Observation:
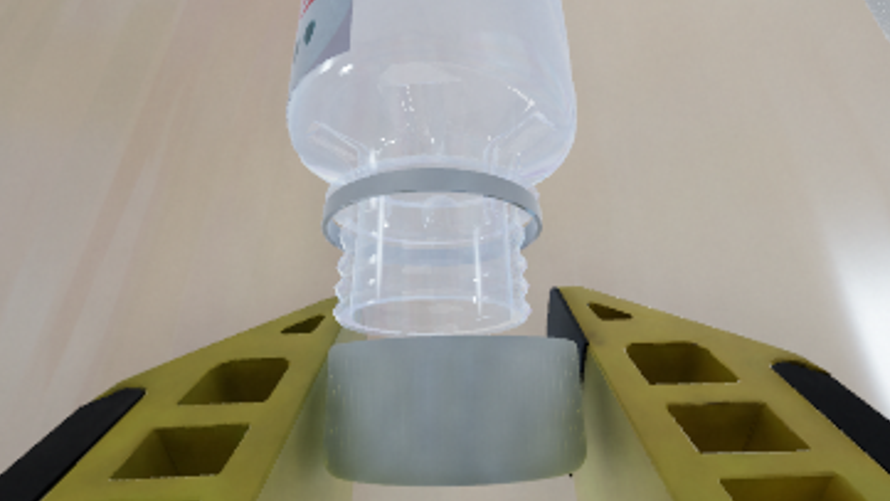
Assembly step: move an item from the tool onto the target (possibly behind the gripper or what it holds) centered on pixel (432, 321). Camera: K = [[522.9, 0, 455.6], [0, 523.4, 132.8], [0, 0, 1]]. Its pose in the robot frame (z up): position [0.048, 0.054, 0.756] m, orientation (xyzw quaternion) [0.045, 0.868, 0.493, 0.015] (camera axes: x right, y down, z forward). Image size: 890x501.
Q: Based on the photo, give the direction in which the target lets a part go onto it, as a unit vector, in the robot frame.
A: [0.00, 0.00, -1.00]

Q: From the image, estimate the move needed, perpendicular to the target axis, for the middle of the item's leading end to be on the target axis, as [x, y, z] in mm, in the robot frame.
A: [2.9, -1.0, 0.0]

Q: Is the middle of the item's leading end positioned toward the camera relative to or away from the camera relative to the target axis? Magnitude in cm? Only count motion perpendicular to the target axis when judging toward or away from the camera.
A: Away, 0.06 cm

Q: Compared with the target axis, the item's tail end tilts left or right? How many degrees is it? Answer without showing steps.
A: 0°

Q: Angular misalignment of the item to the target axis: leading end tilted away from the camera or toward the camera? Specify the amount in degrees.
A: Toward, 4°

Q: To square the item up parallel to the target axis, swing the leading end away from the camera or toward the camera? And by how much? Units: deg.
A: Away, 4°

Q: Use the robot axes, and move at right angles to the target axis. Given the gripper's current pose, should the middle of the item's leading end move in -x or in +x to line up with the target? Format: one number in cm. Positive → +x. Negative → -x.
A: 0.29

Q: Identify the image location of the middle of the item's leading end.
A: [453, 347]

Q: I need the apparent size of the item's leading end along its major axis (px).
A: 246 px

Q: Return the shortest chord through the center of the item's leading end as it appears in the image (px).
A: 21 px

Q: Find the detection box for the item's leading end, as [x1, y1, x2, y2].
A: [330, 334, 576, 356]

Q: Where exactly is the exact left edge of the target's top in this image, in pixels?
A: [332, 322]

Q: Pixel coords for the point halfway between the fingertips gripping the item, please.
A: [452, 311]

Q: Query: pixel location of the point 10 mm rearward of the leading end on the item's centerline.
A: [454, 427]

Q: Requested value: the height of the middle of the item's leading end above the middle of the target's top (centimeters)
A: 0.35 cm

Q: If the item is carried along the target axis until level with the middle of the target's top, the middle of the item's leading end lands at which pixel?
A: [452, 322]
